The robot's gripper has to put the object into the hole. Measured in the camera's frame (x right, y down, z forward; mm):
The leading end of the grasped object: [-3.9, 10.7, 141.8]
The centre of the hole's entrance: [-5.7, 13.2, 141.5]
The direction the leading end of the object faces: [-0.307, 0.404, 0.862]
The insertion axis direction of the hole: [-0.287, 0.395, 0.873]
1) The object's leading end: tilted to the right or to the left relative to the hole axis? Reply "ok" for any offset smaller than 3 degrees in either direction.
ok
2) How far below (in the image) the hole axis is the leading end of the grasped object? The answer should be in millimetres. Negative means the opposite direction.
-2.4
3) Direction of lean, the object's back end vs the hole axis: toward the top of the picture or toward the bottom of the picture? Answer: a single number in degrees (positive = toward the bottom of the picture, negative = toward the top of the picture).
-1
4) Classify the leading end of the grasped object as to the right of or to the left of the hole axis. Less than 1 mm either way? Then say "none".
right
